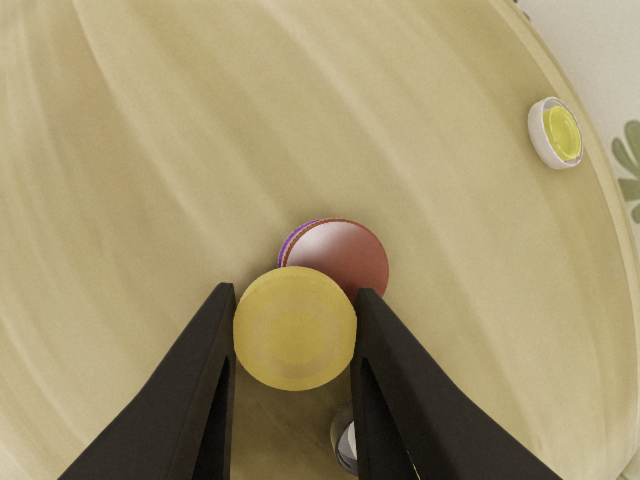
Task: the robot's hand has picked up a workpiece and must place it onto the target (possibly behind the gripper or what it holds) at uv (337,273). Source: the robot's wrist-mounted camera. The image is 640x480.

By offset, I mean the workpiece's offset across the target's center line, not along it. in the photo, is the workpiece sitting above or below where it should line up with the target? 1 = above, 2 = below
2
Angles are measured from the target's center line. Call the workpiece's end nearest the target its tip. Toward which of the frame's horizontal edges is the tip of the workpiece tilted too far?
Toward the top edge
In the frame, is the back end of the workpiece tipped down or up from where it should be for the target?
down
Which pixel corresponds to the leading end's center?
(294, 322)
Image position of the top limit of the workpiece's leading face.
(293, 265)
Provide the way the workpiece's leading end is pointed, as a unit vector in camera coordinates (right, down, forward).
[-0.12, -0.11, 0.99]
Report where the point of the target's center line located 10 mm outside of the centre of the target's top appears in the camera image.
(345, 278)
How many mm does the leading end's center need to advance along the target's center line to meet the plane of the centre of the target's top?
Hard to tell when looking along the axis: roughly 0 to 10 mm. A look from the side would help.
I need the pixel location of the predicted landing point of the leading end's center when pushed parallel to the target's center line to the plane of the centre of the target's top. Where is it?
(293, 319)
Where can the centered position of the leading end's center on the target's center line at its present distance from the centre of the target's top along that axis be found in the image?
(339, 274)
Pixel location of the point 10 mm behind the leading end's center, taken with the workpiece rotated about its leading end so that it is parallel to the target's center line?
(296, 334)
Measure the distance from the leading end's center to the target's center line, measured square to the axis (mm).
16.8
